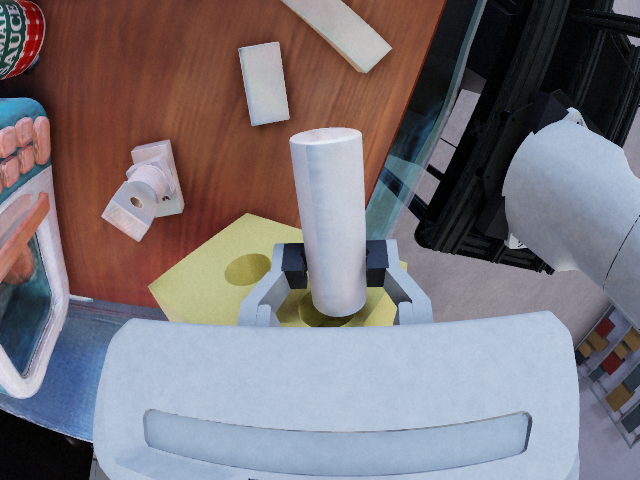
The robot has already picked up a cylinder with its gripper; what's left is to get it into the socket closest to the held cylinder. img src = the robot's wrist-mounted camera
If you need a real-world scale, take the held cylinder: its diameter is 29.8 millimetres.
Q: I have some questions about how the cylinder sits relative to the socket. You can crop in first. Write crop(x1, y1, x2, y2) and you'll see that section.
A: crop(140, 60, 480, 400)
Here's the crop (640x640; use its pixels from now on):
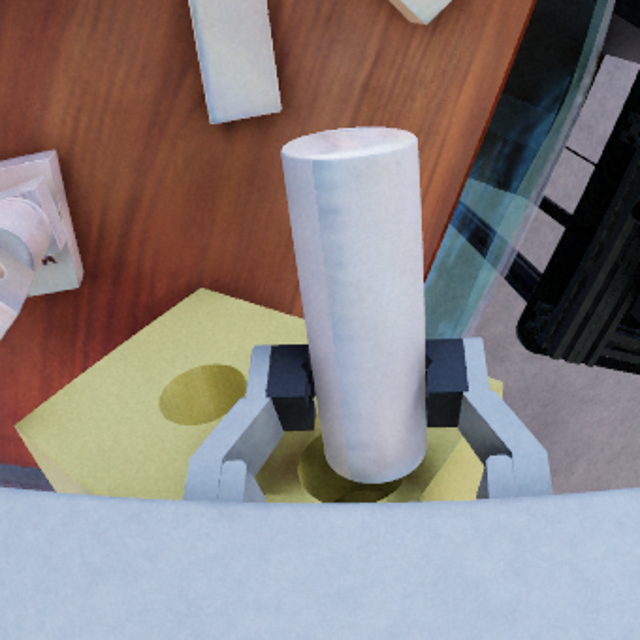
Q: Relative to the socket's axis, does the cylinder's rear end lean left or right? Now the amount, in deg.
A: right, 2°
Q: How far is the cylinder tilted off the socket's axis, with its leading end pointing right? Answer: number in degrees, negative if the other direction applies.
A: -2
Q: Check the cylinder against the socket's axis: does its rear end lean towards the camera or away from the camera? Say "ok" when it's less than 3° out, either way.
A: away
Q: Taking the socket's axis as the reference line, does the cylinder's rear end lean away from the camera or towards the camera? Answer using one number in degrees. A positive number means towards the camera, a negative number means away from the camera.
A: -4
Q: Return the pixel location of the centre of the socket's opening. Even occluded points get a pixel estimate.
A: [353, 462]
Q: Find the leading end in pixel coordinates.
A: [375, 447]
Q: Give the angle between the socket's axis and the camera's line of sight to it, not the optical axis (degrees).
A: 42°
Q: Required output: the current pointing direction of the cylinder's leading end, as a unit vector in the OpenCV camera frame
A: [0.10, 0.85, 0.52]
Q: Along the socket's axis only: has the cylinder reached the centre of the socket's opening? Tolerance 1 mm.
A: no
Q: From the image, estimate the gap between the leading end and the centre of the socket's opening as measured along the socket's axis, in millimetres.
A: 6.3 mm
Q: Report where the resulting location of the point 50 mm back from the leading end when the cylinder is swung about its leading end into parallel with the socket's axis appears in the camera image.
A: [356, 304]
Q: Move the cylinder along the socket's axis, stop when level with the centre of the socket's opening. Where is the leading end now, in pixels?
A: [377, 462]
